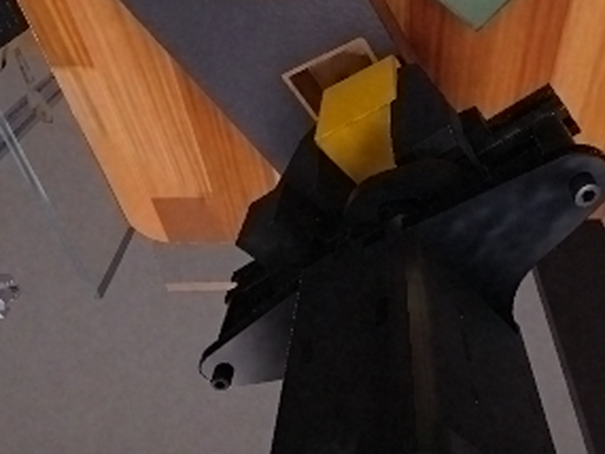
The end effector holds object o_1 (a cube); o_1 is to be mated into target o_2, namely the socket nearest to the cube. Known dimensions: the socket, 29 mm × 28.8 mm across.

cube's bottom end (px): [377, 102]
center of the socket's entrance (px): [344, 91]
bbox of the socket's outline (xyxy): [287, 42, 399, 134]
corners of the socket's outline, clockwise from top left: [287, 77], [360, 42], [399, 105], [331, 134]
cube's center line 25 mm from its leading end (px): [378, 145]
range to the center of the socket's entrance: 16.3 cm
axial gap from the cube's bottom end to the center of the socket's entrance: 4 mm
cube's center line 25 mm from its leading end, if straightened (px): [377, 150]
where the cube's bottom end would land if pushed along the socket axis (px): [377, 96]
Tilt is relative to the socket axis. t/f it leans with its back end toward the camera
true
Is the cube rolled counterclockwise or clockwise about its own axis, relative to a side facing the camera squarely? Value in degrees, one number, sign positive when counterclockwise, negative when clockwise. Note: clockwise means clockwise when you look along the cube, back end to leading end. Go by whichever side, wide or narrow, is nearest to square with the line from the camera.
29.0
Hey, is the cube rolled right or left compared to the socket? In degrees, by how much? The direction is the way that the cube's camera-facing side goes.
left, 2.0 degrees
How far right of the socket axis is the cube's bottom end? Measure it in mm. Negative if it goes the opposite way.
12
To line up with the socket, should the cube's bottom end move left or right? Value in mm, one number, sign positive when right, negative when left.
-12
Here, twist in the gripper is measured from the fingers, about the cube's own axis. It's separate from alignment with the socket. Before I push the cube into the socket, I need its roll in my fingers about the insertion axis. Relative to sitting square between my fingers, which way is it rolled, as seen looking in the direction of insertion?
Clockwise
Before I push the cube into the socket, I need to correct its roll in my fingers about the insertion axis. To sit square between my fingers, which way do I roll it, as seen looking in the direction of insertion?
Counterclockwise
